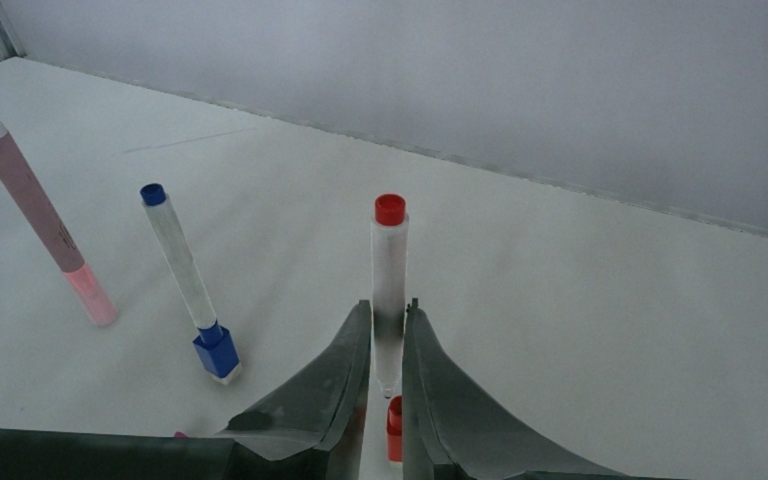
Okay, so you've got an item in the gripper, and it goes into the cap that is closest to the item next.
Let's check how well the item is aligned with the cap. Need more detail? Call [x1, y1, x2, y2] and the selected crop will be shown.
[340, 350, 440, 450]
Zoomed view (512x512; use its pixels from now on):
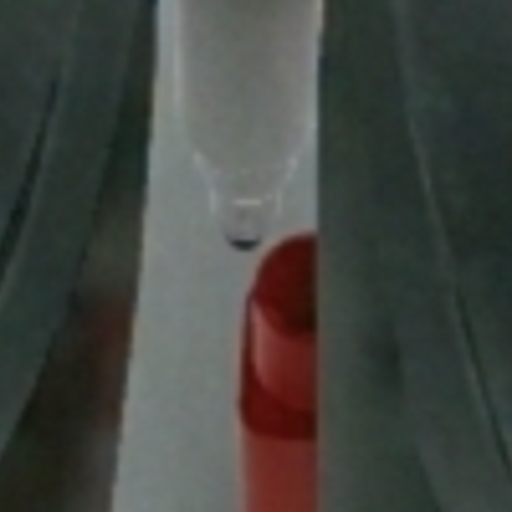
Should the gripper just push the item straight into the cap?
No. Shift the item 5.0 mm right and 2.1 mm away from the camera. Then guide it straight in.
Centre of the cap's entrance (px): (314, 285)
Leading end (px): (245, 238)
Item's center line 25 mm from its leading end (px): (247, 26)
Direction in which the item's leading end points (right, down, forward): [0.00, 0.75, 0.66]
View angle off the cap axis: 29°
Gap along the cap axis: 10.1 mm
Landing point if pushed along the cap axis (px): (246, 311)
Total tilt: 1°
